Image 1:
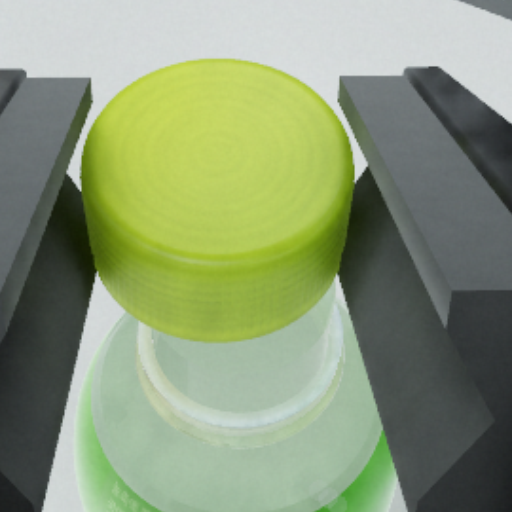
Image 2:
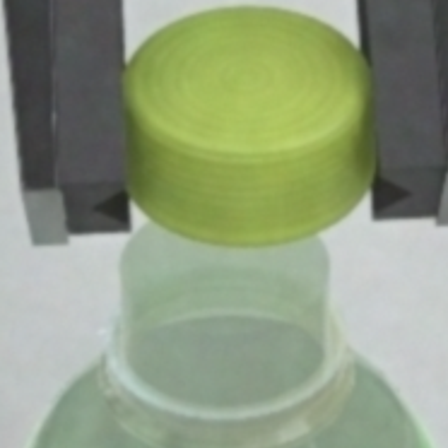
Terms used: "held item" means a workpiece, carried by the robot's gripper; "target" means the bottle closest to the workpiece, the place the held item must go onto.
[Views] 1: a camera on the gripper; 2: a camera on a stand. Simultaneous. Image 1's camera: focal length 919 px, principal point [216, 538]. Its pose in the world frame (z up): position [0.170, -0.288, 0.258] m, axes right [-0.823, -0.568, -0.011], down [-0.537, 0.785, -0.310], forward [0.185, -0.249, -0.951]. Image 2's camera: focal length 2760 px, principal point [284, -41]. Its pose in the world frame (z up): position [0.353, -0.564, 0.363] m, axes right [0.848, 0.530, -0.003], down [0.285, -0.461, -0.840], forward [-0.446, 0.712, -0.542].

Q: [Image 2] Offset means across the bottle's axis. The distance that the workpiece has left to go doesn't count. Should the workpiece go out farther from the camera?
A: No

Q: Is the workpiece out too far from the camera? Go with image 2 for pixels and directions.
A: Yes

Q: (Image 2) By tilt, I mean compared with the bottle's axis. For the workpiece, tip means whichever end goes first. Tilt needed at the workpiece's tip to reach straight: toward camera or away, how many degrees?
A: Toward, 3.3°

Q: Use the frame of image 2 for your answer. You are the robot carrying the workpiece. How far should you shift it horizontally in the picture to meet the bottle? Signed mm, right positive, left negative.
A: -3 mm

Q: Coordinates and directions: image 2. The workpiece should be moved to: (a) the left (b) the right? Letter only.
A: a

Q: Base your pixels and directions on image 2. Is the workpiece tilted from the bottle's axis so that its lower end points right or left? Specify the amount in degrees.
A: 0.3° right

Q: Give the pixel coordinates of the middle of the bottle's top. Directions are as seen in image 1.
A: [241, 289]

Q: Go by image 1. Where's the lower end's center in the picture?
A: [217, 234]

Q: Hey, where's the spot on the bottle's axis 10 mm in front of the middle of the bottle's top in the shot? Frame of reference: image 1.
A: [242, 244]

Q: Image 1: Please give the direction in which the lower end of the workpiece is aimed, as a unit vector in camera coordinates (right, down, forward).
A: [0.00, 0.36, 0.93]

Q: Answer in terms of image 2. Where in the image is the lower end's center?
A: [247, 161]

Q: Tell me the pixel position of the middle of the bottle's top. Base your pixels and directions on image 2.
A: [224, 264]

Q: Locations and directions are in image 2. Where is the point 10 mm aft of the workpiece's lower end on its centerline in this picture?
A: [246, 96]

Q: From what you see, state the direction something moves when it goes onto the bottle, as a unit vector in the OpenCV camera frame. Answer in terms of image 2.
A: [0.00, 0.84, 0.54]

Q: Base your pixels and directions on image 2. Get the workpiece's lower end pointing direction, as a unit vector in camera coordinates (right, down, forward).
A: [0.01, 0.81, 0.59]

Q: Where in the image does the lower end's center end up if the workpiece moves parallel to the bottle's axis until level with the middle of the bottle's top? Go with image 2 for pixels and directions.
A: [249, 255]

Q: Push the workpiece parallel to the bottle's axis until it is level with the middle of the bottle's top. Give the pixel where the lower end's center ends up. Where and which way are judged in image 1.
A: [218, 300]
